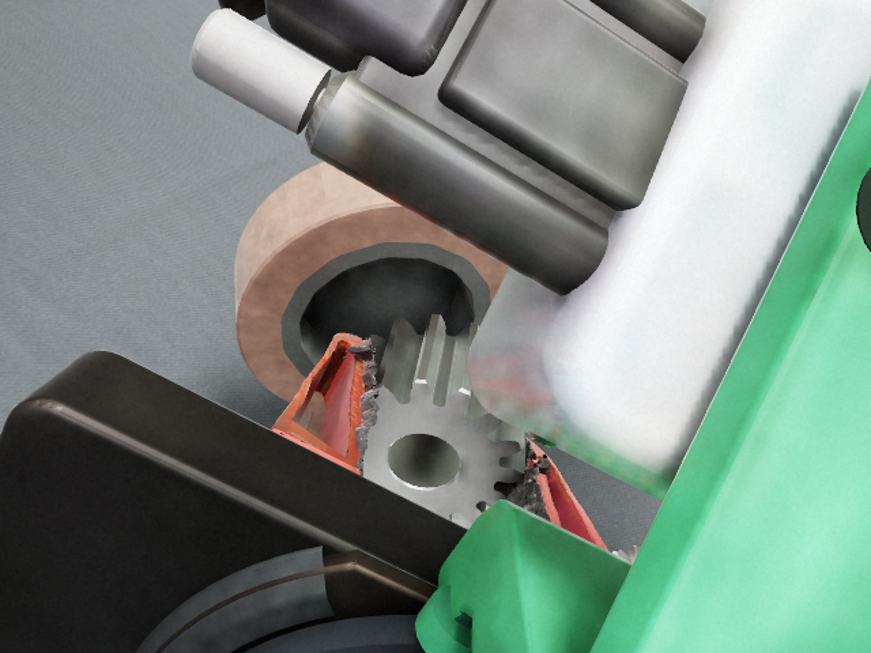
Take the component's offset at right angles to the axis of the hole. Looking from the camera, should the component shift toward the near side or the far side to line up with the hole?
Near side
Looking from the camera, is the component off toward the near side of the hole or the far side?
Far side
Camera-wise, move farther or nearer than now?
Nearer
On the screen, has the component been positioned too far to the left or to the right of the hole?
It has been positioned too far to the right.
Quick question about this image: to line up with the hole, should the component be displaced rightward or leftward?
It should be displaced leftward.
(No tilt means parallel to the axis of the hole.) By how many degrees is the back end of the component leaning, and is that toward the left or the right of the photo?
17°, toward the left.
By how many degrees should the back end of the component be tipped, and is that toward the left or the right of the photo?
17°, toward the right.
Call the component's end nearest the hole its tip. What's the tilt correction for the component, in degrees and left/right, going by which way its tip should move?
17° left
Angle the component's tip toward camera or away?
toward
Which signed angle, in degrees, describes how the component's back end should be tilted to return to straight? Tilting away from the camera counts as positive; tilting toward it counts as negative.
+16°
